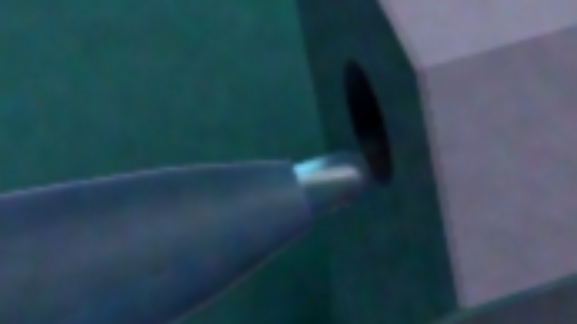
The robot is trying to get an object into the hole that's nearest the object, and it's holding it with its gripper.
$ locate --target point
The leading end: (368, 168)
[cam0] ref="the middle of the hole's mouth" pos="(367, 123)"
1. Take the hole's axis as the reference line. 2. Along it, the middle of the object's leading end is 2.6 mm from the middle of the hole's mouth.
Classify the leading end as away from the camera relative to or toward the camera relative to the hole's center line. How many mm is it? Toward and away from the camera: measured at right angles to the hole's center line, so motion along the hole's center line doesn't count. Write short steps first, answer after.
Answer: Leading end at (368, 168), hole at (367, 123)
Gap along the axis ≈ 2.6 mm
Pushed straight in, it lands at (398, 158)
Its miss has a component of 19.7 px toward the camera
Scale that way ≈ 2.88 px/mm
Offset = 19.7 / 2.88 = 6.8 mm
Answer: toward, 6.8 mm
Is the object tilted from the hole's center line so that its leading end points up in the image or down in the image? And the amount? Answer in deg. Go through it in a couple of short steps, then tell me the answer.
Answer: Leading end at (368, 168)
20 mm back along its center line: (123, 264)
If it were straight, that would be at (117, 243)
The difference has a component of 23.2 px down in the image
At about 13.15 px/mm, that's 23.2 / 13.15 = 1.8 mm
Its back end leans asin(1.8 / 20) = 5° that way, so its leading end points up in the image
Answer: up, 5°
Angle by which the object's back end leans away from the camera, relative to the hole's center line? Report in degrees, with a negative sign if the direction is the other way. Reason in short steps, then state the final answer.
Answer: If it were straight, the object would be seen about 77° from end-on
It's seen about 86° from end-on
Its back end leans 86 - 77 = 9° away from the camera, so its leading end points toward the camera
Answer: 9
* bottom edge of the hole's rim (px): (387, 189)
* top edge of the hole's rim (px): (348, 57)
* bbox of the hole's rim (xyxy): [344, 57, 392, 189]
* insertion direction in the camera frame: [0.89, -0.26, 0.38]
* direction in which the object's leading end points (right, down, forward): [0.90, -0.36, 0.24]
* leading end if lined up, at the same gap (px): (338, 131)
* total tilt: 10°
